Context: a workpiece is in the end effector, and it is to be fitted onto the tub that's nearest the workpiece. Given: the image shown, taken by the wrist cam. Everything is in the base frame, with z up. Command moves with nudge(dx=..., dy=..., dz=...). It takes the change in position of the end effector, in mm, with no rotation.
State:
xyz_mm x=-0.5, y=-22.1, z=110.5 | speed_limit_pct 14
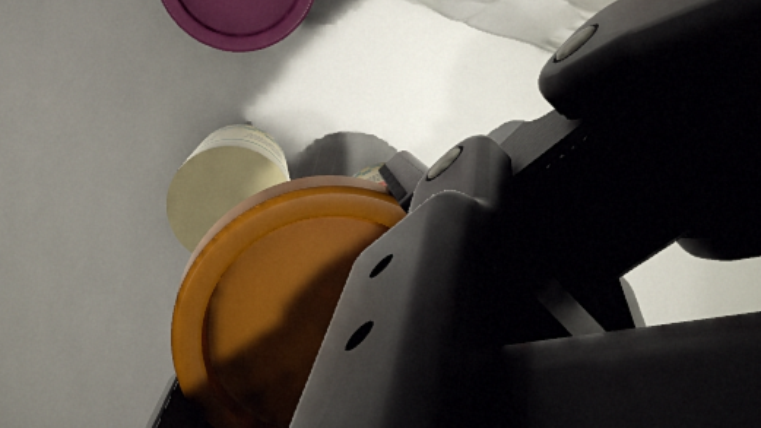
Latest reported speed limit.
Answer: 14%
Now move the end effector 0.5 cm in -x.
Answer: nudge(dx=-5.0, dy=0.0, dz=0.0)
